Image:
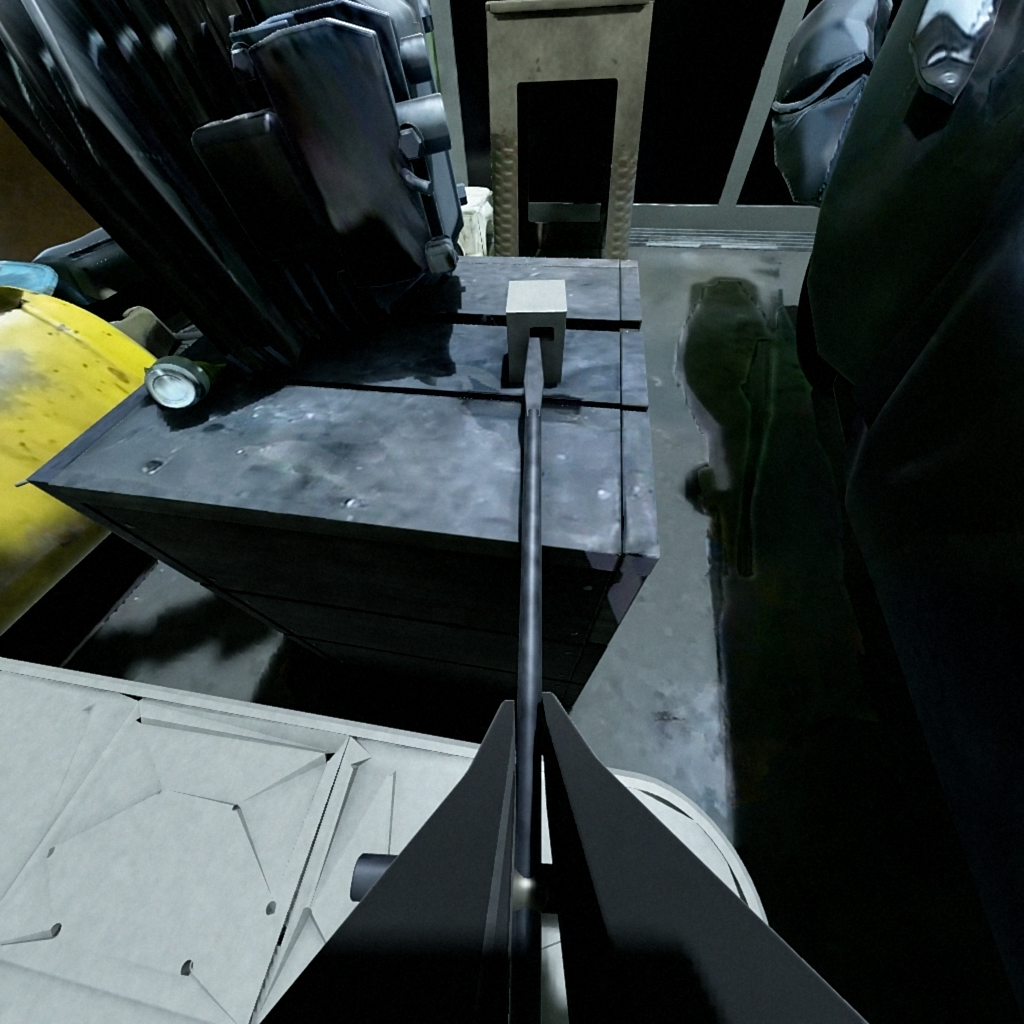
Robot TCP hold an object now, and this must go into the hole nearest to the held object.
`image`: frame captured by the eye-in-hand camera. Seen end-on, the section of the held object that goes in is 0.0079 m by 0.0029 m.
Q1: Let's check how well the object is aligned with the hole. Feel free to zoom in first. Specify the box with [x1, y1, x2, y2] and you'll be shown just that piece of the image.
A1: [490, 310, 590, 410]
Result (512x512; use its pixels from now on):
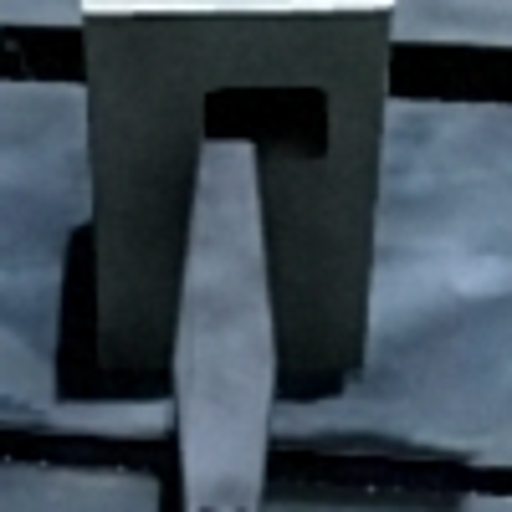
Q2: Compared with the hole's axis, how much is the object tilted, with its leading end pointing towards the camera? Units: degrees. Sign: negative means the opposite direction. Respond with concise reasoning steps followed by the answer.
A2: If it were straight, the object would be seen about 29° from end-on
It's seen about 37° from end-on
Its back end leans 37 - 29 = 8° away from the camera, so its leading end points towards the camera
Answer: 8
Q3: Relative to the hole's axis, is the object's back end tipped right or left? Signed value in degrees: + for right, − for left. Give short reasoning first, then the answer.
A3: Leading end at (226, 144)
30 mm back along its center line: (224, 373)
If it were straight, that would be at (222, 331)
The difference has a component of 1.8 px right
At about 11.62 px/mm, that's 1.8 / 11.62 = 0.2 mm
Its back end leans asin(0.2 / 30) = 0° that way
Answer: 0
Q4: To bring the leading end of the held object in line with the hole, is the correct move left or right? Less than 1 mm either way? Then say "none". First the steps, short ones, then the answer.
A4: Leading end at (226, 144), hole at (265, 125)
Gap along the axis ≈ 3.3 mm
Pushed straight in, it lands at (227, 125)
Its miss has a component of 38.6 px left
Scale that way ≈ 10.5 px/mm
Offset = 38.6 / 10.5 = 3.7 mm
Answer: right
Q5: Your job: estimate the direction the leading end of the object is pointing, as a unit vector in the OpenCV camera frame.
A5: [0.04, -0.88, 0.46]
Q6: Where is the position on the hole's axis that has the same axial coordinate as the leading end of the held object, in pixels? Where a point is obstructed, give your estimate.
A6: (265, 143)
